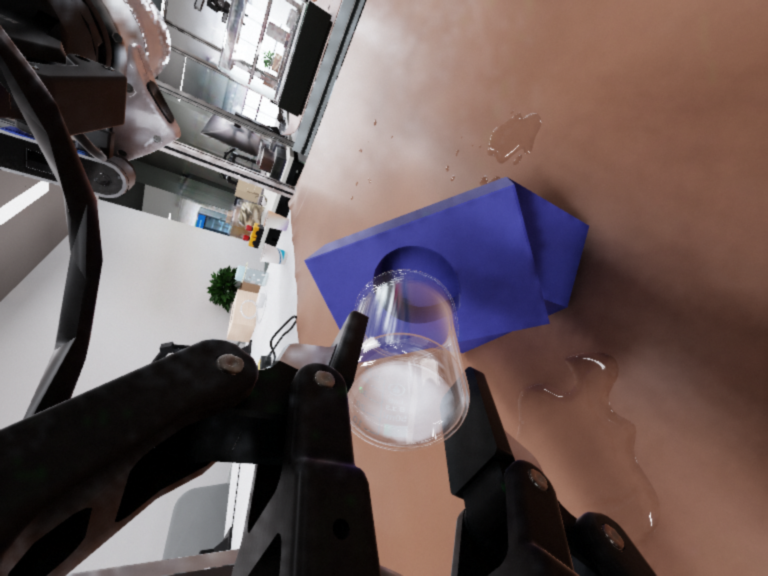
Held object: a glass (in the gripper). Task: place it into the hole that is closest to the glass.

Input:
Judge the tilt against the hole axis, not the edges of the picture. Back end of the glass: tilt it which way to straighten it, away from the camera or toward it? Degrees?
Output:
Away from the camera, 4°

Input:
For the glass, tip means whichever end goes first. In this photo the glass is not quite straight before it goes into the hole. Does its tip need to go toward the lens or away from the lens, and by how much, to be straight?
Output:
Toward the lens, 4°

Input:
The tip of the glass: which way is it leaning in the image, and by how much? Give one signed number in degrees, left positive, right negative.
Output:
8°
